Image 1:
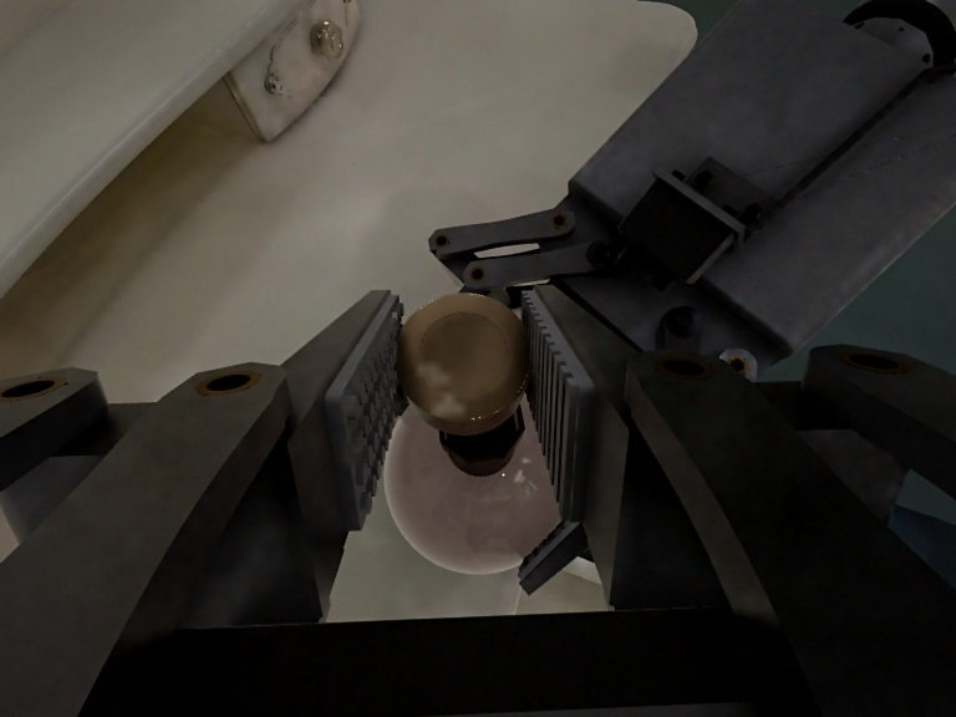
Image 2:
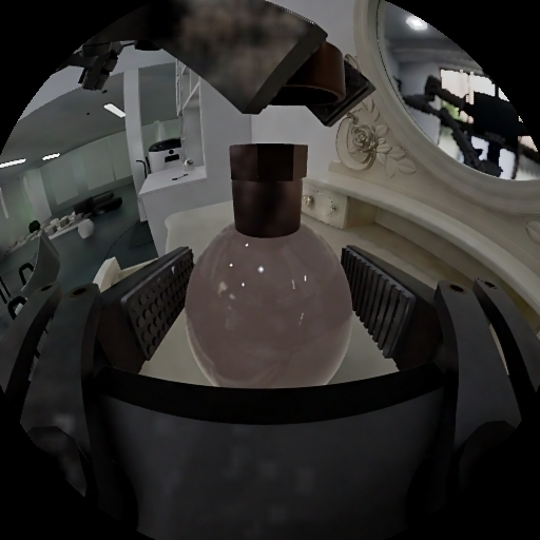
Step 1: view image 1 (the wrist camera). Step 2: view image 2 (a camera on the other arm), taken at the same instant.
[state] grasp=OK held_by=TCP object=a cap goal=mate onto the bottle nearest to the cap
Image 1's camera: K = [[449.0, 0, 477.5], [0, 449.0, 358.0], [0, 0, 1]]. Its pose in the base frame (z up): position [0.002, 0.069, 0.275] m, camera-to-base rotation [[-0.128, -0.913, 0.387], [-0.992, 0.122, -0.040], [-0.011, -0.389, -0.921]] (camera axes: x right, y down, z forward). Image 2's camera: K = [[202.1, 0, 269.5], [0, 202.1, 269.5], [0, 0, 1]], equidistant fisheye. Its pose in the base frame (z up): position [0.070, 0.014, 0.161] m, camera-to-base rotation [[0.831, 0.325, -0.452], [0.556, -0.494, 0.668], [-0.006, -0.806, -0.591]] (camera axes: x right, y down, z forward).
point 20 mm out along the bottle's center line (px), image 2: [266, 81]
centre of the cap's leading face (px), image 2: [292, 97]
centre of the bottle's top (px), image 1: [480, 417]
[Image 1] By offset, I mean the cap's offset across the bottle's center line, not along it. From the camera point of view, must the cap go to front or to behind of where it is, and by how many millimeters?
To front, 6.8 mm
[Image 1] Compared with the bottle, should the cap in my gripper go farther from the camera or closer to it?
It should go closer to the camera.
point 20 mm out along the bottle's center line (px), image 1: [480, 393]
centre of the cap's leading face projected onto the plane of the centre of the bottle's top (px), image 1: [467, 394]
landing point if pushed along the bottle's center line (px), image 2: [292, 143]
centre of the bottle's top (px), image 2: [266, 143]
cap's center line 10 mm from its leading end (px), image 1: [464, 360]
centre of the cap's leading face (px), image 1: [465, 375]
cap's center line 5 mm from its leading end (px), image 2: [291, 82]
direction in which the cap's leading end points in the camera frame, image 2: [0.04, 0.81, 0.58]
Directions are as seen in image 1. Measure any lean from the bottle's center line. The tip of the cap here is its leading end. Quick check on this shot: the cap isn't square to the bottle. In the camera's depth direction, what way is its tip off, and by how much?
Away from the camera, 1.9°
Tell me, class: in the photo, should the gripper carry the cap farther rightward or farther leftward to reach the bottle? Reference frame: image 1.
It should carry it farther rightward.
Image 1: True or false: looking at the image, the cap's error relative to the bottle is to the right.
False
